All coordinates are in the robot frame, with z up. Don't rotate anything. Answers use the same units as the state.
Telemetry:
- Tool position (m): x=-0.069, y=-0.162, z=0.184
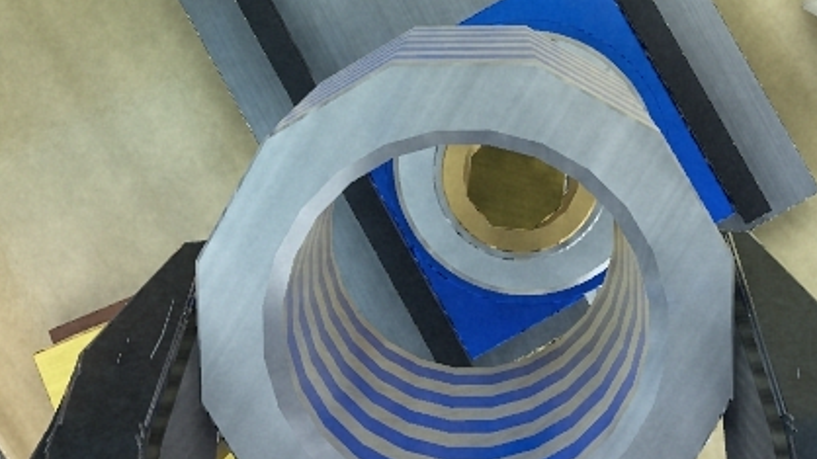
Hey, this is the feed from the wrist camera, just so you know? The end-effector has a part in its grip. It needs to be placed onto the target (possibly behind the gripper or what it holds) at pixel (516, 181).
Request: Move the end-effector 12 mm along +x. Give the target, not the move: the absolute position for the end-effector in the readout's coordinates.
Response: x=-0.057, y=-0.162, z=0.184
